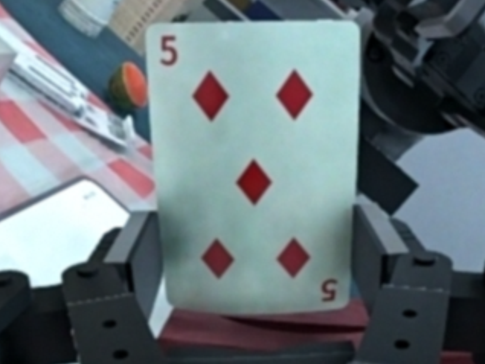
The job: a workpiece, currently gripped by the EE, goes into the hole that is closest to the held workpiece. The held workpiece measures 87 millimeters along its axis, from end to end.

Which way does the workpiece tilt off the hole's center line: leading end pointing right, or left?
right
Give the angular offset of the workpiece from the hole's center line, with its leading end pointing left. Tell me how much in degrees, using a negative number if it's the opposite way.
-4
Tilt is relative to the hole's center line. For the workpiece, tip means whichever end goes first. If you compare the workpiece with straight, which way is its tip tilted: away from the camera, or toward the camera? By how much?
Away from the camera, 14 degrees
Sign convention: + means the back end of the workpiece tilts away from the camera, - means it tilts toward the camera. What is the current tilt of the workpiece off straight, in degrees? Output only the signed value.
-14
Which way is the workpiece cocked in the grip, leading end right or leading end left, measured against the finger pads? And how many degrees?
left, 1°
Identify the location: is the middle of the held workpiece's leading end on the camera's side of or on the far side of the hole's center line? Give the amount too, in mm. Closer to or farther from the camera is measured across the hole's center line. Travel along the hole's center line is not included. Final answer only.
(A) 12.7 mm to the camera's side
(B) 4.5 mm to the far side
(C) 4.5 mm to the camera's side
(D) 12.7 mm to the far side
C
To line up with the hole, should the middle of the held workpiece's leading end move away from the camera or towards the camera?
away
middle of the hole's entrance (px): (316, 328)
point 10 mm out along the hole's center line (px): (319, 299)
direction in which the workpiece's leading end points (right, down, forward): [0.01, 0.97, 0.23]
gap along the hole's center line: 5.8 mm
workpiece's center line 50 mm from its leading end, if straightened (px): (270, 149)
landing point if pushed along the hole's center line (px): (255, 328)
